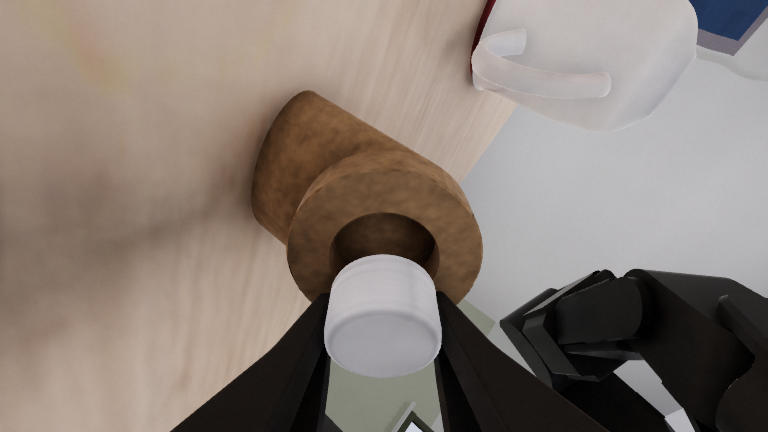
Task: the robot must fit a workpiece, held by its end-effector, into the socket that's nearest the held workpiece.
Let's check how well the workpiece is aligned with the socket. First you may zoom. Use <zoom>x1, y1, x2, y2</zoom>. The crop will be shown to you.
<zoom>260, 200, 470, 410</zoom>
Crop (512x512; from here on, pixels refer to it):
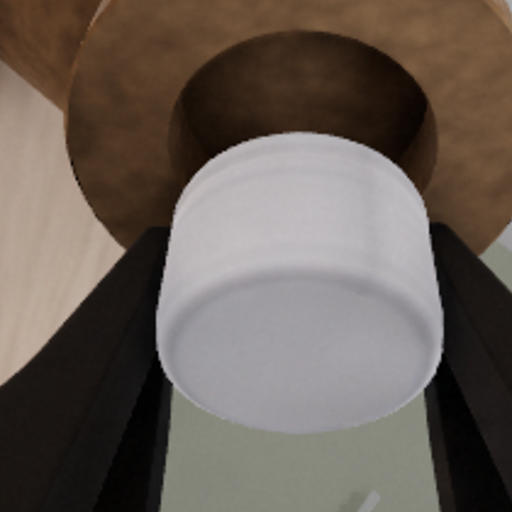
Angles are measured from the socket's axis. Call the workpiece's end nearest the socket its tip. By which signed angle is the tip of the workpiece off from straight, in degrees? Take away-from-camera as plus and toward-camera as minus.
-6.0°
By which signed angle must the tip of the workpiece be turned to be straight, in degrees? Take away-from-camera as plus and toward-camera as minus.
+6.0°
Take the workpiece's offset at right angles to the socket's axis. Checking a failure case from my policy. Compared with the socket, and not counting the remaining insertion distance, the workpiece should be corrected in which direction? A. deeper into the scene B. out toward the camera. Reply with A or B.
B
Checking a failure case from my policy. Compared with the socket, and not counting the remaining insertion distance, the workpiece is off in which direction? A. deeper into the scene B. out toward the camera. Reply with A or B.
A
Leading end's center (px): (300, 215)
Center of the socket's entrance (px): (302, 149)
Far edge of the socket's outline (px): (299, 251)
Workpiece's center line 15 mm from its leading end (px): (300, 311)
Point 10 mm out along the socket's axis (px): (301, 199)
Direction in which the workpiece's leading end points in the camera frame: [0.00, -0.57, 0.82]
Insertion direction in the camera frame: [0.02, -0.48, 0.88]
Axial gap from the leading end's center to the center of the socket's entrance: 2 mm
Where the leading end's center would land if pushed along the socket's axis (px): (301, 203)
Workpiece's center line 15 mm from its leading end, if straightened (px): (298, 302)
